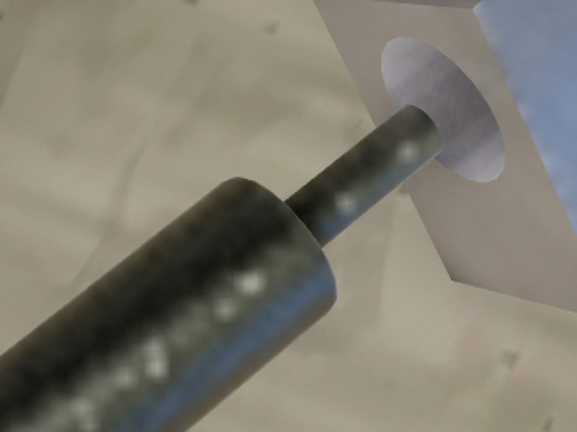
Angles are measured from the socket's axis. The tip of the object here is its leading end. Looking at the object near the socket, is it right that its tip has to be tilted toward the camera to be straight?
No

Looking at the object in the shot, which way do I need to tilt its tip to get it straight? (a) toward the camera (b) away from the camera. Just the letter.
b

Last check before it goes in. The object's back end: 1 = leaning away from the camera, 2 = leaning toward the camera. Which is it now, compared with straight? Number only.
1
